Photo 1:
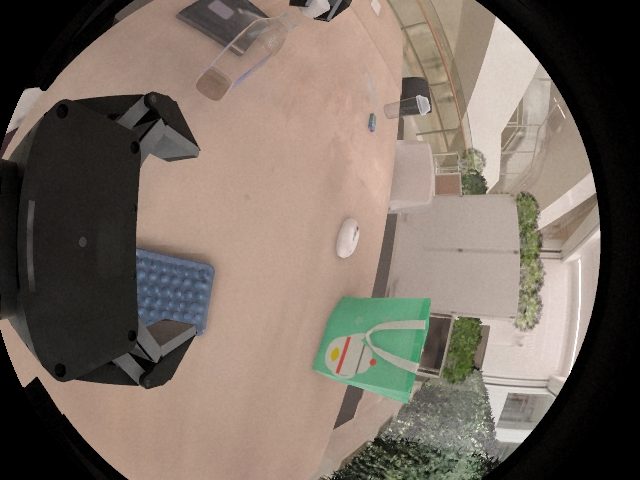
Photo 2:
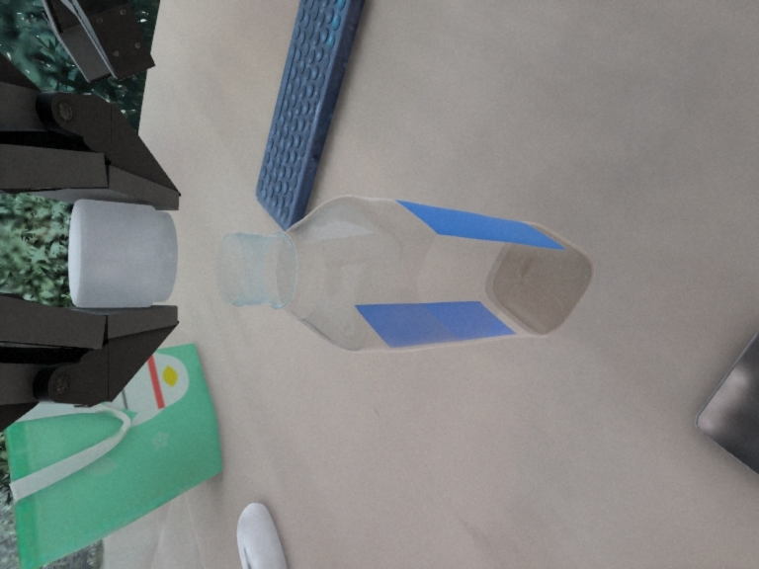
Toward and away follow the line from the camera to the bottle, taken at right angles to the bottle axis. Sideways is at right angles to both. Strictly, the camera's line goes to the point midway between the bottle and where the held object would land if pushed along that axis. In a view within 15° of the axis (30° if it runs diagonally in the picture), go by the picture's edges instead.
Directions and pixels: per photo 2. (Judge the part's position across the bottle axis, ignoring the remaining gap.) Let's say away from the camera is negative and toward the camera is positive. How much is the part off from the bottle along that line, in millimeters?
-2.0 mm

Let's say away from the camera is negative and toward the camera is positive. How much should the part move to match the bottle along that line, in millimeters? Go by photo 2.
+2.0 mm

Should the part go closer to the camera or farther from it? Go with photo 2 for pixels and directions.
Closer

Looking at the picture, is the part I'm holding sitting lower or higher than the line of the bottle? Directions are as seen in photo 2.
higher

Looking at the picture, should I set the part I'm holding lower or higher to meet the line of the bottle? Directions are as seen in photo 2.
lower

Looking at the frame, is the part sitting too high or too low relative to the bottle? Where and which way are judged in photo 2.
Too high
